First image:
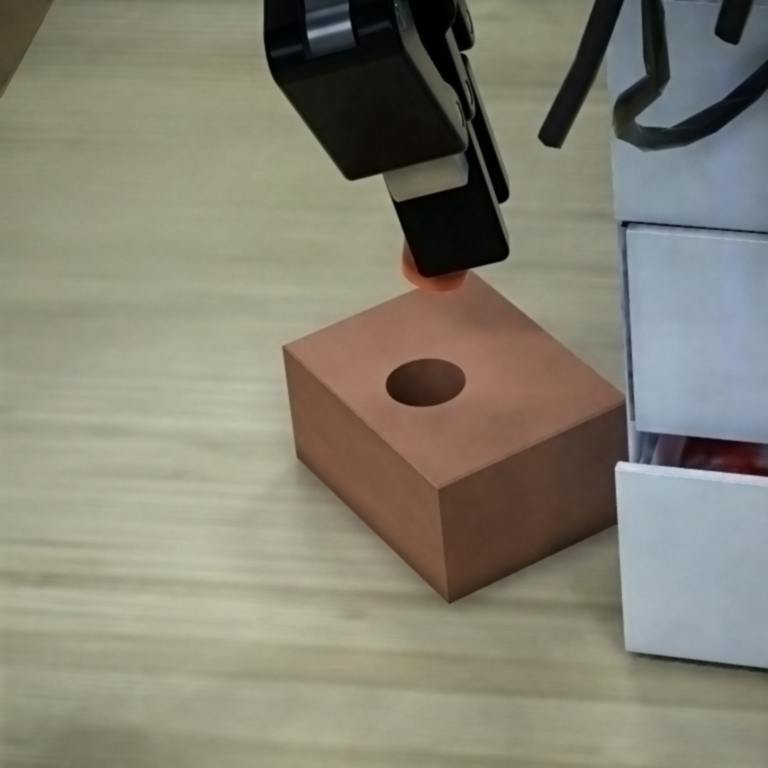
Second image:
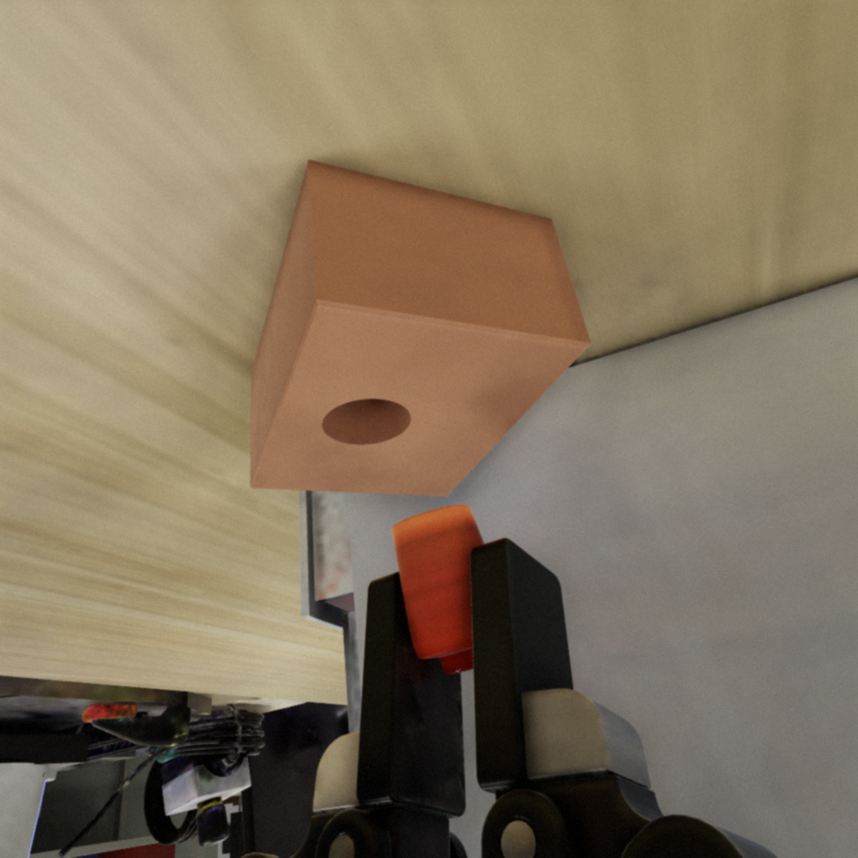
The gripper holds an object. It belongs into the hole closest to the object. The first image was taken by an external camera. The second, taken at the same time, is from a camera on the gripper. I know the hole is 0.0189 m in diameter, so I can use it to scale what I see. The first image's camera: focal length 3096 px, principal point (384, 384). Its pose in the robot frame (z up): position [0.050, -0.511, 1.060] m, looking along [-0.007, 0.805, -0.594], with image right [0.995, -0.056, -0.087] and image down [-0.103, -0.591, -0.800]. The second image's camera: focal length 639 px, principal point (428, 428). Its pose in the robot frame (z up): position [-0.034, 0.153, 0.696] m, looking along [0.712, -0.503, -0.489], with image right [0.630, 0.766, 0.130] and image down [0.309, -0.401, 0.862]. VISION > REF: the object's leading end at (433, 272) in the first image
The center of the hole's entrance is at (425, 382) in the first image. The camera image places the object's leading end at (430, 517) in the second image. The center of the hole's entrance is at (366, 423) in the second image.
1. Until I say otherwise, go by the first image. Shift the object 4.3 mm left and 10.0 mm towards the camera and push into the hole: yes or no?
No. Swing the object's back end 15 degrees left, pivoting on its leading end. Then make that move, and guide it straight in.
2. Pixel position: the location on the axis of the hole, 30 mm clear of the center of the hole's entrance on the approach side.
(415, 277)
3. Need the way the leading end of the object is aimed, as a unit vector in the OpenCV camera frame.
[-0.17, 0.79, 0.59]
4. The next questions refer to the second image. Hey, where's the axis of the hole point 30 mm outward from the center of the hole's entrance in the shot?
(380, 558)
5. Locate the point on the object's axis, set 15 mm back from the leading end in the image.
(452, 594)
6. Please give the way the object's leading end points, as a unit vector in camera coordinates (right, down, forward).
[-0.27, -0.92, 0.28]
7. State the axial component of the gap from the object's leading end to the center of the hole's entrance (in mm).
24.1
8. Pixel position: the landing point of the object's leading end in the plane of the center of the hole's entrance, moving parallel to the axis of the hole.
(415, 410)
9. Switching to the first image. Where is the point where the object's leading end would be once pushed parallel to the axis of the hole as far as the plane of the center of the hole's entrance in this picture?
(441, 355)
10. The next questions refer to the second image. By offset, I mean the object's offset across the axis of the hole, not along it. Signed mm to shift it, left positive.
10.5 mm
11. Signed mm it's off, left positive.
-10.5 mm
